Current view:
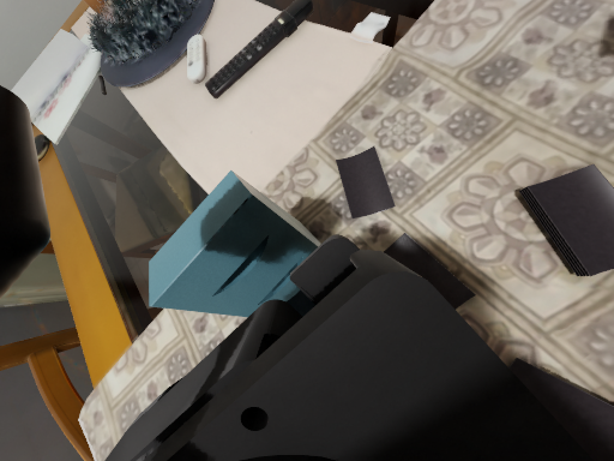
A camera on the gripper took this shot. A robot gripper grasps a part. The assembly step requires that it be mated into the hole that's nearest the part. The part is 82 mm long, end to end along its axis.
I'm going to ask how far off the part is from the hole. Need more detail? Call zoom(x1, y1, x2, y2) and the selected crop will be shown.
zoom(200, 220, 340, 360)
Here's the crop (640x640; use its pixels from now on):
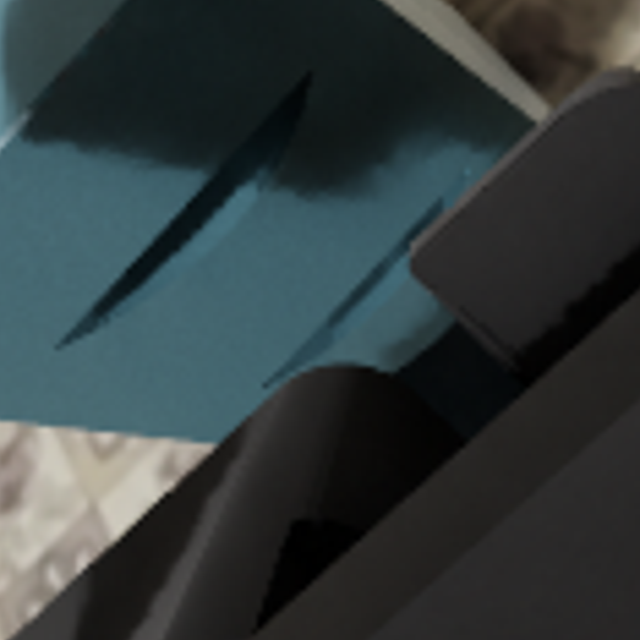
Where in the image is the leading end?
(453, 307)
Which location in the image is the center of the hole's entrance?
(380, 284)
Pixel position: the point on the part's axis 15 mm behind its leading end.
(494, 373)
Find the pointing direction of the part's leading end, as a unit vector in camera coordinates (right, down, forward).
[-0.45, -0.46, 0.76]
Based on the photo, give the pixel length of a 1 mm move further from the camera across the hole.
3.1
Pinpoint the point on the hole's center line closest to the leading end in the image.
(416, 339)
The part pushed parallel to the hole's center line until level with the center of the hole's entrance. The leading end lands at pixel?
(415, 254)
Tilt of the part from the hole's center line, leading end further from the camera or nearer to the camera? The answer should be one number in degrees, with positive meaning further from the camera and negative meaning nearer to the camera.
8
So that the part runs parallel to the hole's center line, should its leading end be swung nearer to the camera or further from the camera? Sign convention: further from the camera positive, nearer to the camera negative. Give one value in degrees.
-8
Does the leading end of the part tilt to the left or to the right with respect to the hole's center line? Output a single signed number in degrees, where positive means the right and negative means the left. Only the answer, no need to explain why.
3
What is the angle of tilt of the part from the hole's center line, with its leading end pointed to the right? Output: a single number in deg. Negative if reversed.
3
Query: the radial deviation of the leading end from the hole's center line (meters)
0.008 m
